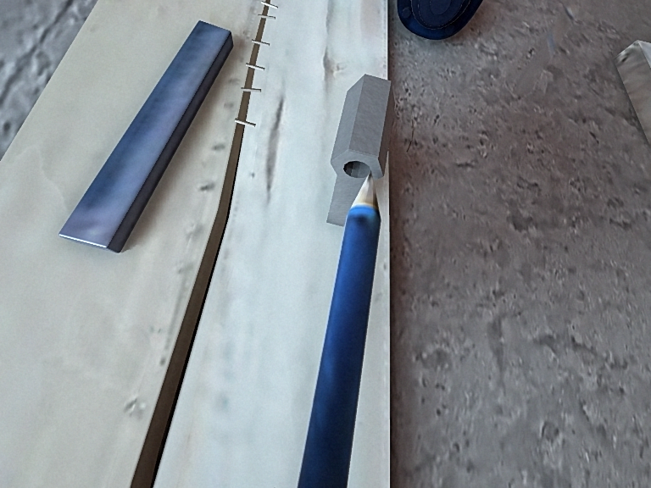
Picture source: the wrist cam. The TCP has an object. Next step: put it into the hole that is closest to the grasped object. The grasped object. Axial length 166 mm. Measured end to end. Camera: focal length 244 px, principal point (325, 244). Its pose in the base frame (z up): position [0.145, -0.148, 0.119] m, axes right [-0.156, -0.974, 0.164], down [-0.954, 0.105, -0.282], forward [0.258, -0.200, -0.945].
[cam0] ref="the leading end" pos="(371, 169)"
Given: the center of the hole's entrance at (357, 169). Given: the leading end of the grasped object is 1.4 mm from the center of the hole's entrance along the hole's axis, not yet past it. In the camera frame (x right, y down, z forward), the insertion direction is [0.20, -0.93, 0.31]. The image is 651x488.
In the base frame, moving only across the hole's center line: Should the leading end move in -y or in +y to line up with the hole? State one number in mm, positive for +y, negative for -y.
3.0
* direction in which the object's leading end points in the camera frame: [0.19, -0.92, 0.34]
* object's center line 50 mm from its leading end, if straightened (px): (336, 367)
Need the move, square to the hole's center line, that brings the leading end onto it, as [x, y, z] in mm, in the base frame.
[1.2, 3.0, -3.7]
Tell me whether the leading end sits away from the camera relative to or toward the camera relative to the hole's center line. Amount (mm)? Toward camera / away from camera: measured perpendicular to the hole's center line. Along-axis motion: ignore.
toward, 2.9 mm
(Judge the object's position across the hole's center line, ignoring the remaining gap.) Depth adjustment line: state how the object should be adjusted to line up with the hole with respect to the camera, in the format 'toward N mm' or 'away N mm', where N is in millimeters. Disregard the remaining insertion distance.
away 2.9 mm
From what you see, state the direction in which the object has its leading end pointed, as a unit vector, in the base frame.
[0.94, -0.35, -0.03]
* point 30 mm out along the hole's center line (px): (337, 269)
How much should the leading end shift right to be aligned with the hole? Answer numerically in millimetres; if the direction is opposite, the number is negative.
-3.9
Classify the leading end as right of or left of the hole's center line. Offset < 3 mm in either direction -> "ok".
right
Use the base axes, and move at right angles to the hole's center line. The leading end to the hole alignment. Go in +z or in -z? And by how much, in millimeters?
-z, 3.7 mm
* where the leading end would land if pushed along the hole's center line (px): (371, 165)
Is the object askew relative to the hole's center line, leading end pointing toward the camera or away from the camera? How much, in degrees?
away, 1°
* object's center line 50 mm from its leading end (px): (340, 369)
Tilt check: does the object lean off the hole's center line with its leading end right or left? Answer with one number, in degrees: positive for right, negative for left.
-1
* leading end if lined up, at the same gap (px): (356, 174)
